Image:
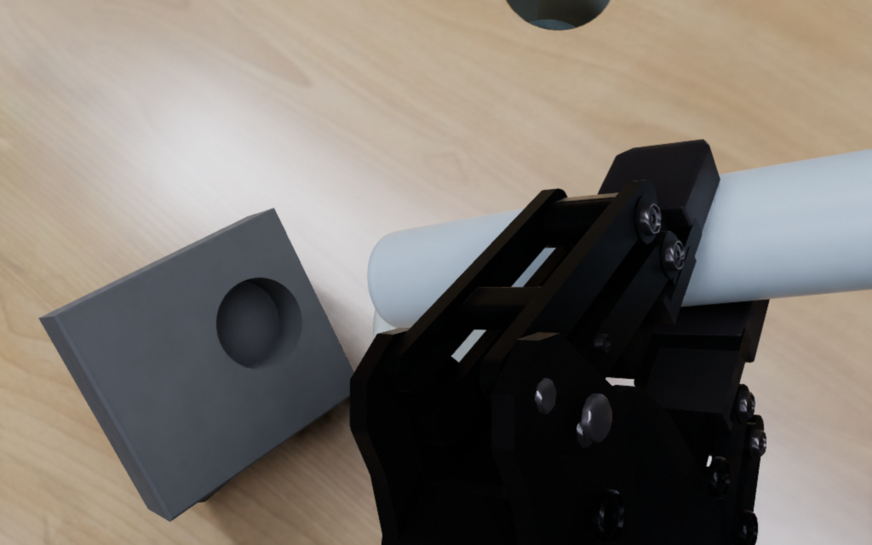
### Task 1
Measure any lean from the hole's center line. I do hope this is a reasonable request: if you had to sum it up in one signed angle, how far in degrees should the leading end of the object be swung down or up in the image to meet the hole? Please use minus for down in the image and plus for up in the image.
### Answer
+2°
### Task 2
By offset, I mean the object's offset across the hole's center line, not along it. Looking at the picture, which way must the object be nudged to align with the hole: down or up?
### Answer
Down
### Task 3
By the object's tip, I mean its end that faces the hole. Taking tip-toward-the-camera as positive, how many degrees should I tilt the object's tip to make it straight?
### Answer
-17 degrees
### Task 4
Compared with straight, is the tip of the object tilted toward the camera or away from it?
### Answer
The tip is tilted 17° toward the camera.
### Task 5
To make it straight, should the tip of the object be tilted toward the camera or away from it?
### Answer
The tip should be tilted 17° away from the camera.
